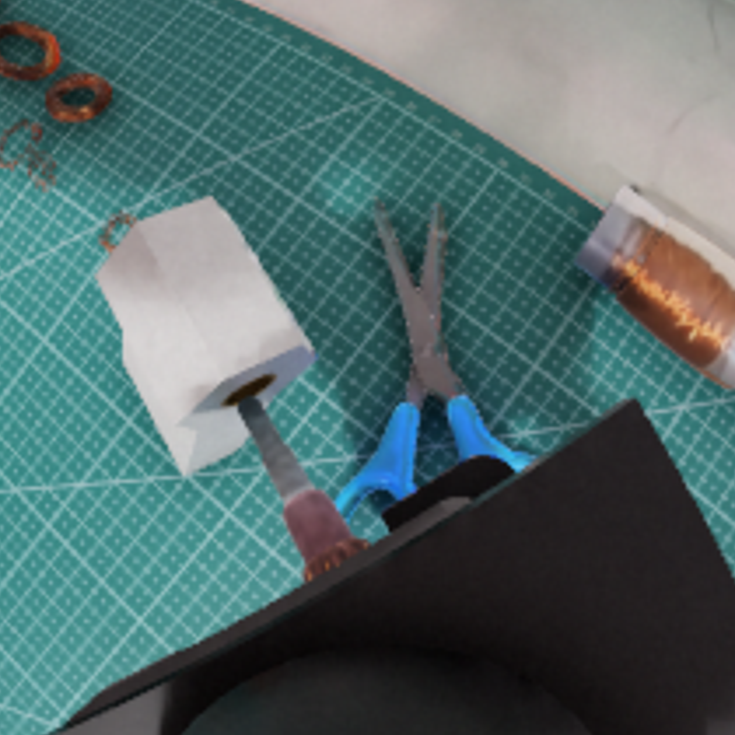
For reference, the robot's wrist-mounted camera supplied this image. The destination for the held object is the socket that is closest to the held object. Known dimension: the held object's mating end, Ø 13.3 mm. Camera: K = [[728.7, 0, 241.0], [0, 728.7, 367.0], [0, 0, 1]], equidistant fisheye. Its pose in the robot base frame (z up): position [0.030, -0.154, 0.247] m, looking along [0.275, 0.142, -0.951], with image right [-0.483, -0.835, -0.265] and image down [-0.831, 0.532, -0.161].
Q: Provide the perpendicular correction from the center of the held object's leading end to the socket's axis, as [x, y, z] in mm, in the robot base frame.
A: [0.0, -2.1, 0.1]

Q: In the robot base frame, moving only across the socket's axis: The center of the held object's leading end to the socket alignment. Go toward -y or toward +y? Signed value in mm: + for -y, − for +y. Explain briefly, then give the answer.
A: Move to the right ≈ 2.1 mm, along [0.00, -0.99, -0.16]
Move away from the viewer ≈ -0.4 mm, along [0.00, 0.16, -0.99]
y: 2.1 × -0.99 + -0.4 × 0.16 = -2.1 mm
So: 2.1

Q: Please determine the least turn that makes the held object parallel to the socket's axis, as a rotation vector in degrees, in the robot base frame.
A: [0, -10, -1]

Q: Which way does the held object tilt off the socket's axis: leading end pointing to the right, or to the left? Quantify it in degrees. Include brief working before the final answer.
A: Leading end at [246, 401]
30 mm back along its center line: [300, 498]
If it were straight, that would be at [303, 500]
The difference has a component of 1.3 px to the left
At about 3.99 px/mm, that's 1.3 / 3.99 = 0.3 mm
Its tail end leans asin(0.3 / 30) = 1° that way, so its leading end points to the right
So: 1° right

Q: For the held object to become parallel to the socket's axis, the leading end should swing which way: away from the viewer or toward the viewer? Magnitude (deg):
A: 10° toward

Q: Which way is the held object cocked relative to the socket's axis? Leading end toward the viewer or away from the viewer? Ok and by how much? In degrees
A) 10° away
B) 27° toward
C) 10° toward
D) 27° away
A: A
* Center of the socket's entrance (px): [249, 390]
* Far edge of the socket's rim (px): [252, 396]
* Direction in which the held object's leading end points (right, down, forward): [-0.44, -0.78, 0.45]
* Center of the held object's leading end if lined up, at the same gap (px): [252, 397]
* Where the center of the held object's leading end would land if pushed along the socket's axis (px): [242, 395]
